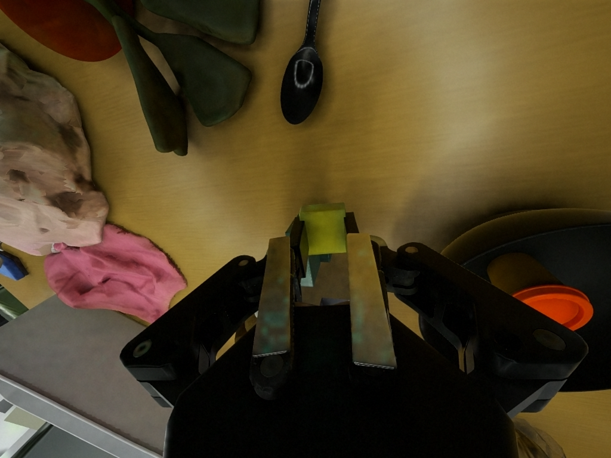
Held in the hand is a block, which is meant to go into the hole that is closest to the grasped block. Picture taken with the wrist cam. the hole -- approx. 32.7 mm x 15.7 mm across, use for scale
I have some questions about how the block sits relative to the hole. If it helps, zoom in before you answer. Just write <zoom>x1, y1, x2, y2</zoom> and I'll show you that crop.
<zoom>250, 150, 450, 350</zoom>
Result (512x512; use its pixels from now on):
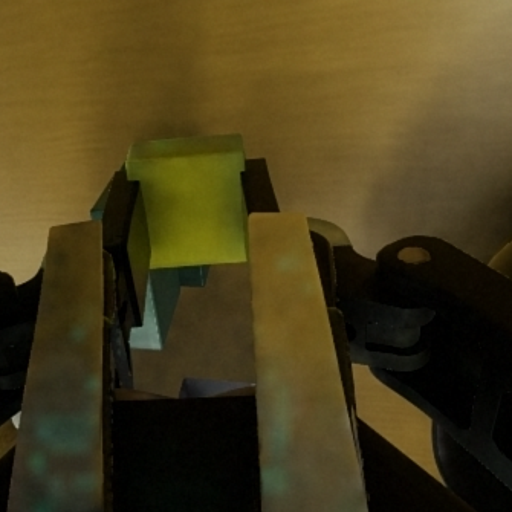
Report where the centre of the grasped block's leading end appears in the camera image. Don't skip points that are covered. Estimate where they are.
(196, 255)
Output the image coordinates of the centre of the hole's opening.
(227, 399)
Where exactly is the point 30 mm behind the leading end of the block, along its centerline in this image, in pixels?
(184, 156)
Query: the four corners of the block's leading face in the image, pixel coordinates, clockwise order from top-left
(147, 246), (247, 239), (250, 264), (143, 271)
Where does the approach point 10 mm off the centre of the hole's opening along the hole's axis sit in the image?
(224, 377)
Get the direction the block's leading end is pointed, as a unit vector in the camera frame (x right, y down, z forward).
[0.14, 0.87, 0.48]
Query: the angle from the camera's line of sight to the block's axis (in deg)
56 degrees
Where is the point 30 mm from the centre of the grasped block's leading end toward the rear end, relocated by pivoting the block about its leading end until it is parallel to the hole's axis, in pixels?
(182, 156)
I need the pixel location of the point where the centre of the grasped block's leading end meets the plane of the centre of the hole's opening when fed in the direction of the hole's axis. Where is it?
(217, 407)
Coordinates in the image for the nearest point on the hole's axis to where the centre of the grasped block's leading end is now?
(207, 247)
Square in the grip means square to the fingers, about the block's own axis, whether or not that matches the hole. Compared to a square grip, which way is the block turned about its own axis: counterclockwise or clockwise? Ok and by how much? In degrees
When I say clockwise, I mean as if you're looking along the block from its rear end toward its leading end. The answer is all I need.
clockwise, 1 degree
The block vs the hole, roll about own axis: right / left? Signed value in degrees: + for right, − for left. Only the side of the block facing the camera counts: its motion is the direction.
11
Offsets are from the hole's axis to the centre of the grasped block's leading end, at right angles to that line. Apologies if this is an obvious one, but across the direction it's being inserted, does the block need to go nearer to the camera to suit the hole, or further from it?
further
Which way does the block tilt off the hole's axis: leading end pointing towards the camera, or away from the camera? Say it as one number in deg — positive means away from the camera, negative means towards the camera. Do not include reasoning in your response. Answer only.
-1
